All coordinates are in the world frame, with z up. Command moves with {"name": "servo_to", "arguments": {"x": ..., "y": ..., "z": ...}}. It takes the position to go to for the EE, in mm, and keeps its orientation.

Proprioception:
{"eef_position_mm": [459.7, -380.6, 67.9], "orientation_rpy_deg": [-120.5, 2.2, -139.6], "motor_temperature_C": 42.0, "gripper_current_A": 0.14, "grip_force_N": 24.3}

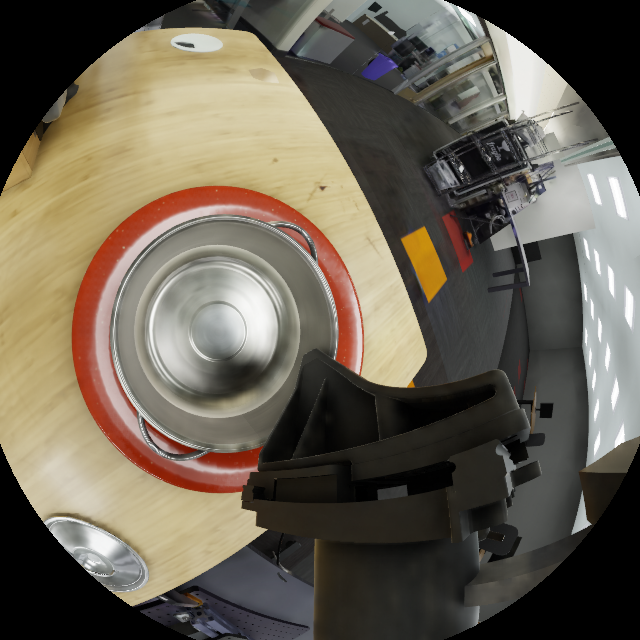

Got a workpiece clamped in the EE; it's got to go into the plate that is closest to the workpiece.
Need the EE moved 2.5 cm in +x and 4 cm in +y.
{"name": "servo_to", "arguments": {"x": 484.7, "y": -340.6, "z": 67.9}}
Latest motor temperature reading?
42.0 C
